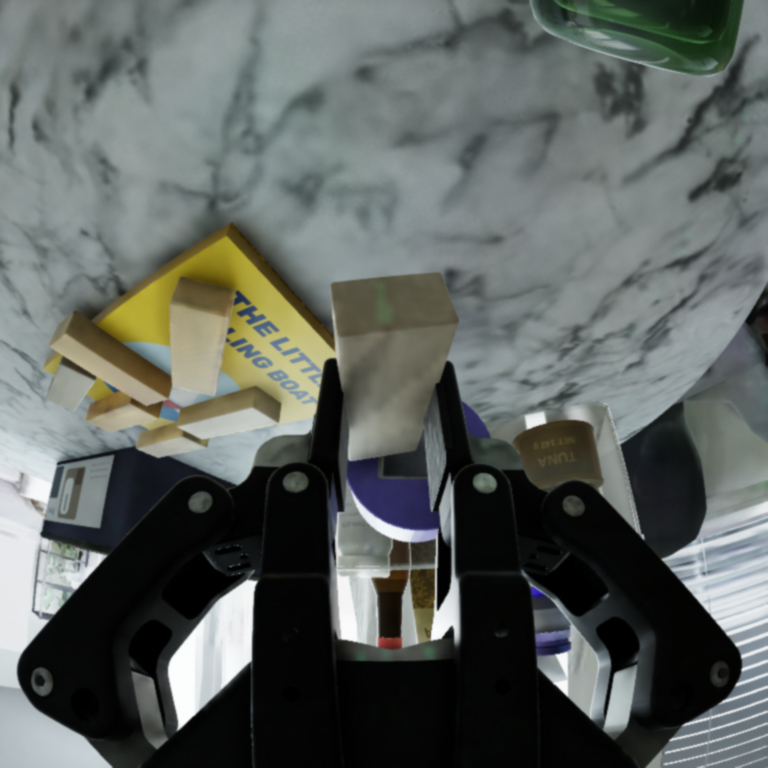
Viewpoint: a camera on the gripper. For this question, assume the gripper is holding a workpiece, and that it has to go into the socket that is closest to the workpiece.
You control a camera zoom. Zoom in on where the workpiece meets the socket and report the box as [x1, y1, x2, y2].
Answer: [290, 280, 520, 510]
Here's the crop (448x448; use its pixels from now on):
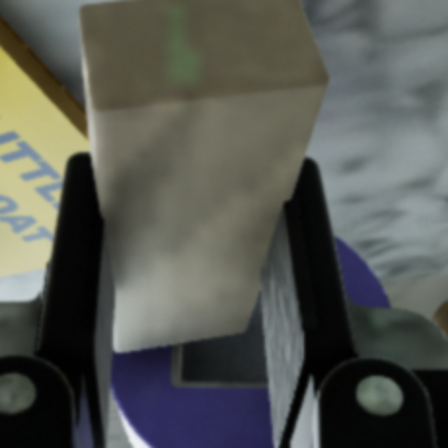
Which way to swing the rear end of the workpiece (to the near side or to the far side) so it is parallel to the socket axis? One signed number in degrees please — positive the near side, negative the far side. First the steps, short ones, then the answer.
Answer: Leading end at (174, 307)
50 mm back along its center line: (188, 164)
If it were straight, that would be at (166, 167)
The difference has a component of 4.3 px to the far side
At about 6.43 px/mm, that's 4.3 / 6.43 = 0.7 mm
Its rear end leans asin(0.7 / 50) = 1° that way, so its leading end points to the near side
=> 1
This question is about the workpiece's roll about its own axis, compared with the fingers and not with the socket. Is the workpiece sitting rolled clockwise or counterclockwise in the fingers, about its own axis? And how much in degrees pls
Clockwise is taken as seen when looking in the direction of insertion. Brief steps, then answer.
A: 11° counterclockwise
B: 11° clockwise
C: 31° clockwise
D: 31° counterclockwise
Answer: Across its leading end, its midline runs from (108, 317) to (238, 297)
Square in the fingers, that would run from (108, 305) to (240, 309)
So it's rolled about 11° counterclockwise
=> A
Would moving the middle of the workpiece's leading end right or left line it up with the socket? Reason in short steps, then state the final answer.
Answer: Leading end at (174, 307), socket at (253, 339)
Gap along the axis ≈ 1.6 mm
Pushed straight in, it lands at (174, 310)
Its miss has a component of 81.1 px left
Scale that way ≈ 5.28 px/mm
Offset = 81.1 / 5.28 = 15.4 mm
=> Right
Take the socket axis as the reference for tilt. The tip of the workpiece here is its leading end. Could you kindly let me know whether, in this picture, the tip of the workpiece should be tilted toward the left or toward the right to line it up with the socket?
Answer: The tip should be tilted toward the right.
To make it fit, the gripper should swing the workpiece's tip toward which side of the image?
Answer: Right
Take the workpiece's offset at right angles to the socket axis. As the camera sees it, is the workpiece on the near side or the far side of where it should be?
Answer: the far side
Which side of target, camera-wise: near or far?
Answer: Far.
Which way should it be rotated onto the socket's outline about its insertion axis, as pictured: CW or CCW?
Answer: CW
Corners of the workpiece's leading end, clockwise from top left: (103, 282), (230, 263), (246, 333), (114, 354)
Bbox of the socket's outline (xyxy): [179, 295, 327, 383]
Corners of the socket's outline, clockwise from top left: (181, 295), (323, 297), (327, 383), (179, 382)
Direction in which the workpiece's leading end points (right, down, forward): [-0.05, 0.50, 0.87]
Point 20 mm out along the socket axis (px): (262, 298)
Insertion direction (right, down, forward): [0.01, 0.49, 0.87]
